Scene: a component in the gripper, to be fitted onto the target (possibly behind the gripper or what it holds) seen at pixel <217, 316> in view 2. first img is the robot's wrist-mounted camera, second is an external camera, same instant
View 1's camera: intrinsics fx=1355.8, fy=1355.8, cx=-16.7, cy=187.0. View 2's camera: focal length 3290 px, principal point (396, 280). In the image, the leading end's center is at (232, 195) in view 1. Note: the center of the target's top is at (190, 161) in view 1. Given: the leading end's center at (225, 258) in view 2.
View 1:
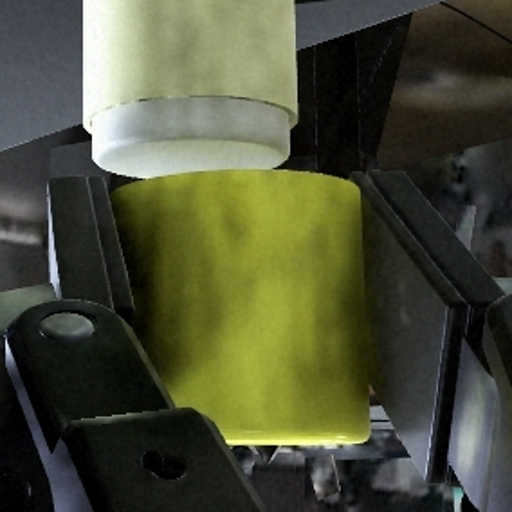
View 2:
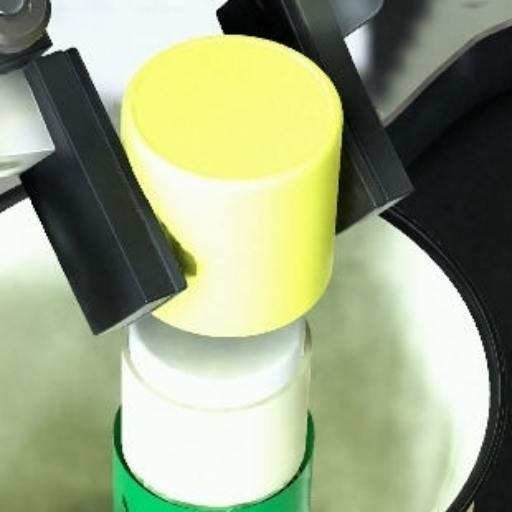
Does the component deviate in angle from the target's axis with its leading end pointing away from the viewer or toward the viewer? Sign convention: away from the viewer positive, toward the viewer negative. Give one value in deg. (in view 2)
0
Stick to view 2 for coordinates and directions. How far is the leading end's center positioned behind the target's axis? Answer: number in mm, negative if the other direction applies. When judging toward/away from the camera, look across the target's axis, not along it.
6.5
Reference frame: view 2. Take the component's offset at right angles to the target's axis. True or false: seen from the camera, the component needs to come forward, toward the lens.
True
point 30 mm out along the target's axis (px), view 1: (192, 401)
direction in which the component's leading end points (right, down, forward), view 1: [0.01, -0.98, 0.20]
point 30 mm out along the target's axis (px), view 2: (220, 167)
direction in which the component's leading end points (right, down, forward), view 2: [-0.07, 0.68, 0.73]
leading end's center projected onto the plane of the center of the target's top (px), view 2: (225, 283)
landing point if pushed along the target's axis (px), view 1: (231, 153)
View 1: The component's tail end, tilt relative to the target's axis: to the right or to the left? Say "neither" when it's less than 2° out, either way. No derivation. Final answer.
neither
